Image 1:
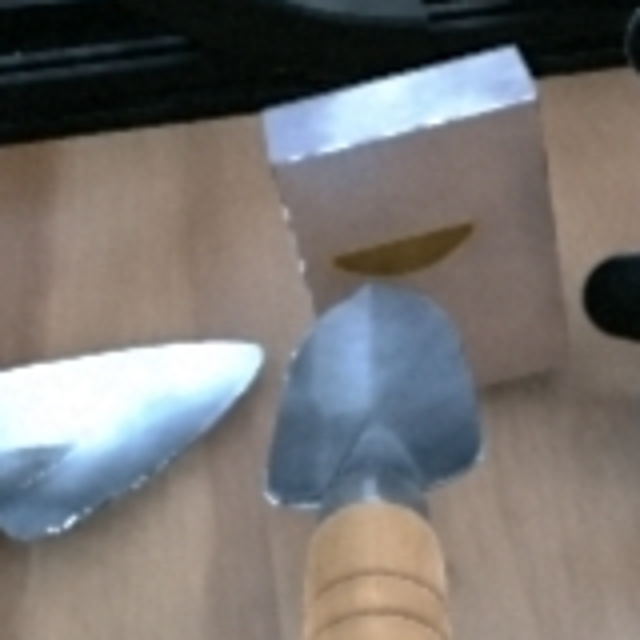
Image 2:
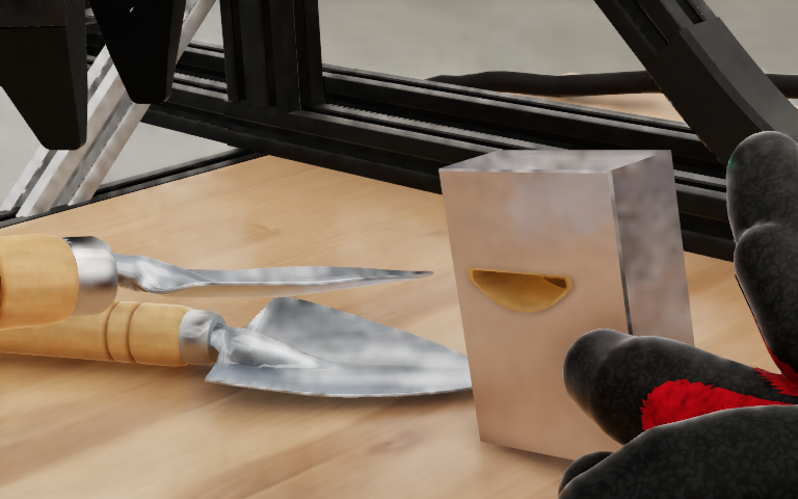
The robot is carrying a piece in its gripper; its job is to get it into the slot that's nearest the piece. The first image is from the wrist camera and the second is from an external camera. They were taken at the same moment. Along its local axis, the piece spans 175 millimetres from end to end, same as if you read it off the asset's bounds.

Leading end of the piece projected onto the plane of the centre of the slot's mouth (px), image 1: x=358, y=230
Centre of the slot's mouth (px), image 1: x=406, y=256
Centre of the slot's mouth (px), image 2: x=519, y=291
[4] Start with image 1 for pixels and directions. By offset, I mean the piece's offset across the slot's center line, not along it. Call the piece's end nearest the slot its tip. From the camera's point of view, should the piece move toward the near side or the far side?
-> Toward the far side.
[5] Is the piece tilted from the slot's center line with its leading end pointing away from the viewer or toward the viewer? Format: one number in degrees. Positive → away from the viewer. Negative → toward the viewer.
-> 11
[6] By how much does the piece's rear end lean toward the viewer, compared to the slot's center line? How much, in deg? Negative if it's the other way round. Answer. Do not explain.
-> 11
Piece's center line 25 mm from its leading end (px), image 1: x=373, y=348
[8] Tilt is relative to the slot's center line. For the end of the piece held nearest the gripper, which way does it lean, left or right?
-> left
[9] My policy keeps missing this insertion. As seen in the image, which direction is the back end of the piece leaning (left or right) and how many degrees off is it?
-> Left, 5 degrees
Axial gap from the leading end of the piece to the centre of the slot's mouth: 17.9 mm
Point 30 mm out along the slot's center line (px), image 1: x=433, y=349
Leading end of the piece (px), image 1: x=371, y=283
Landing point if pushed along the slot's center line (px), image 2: x=489, y=252
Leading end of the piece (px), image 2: x=431, y=273
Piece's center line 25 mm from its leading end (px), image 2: x=336, y=280
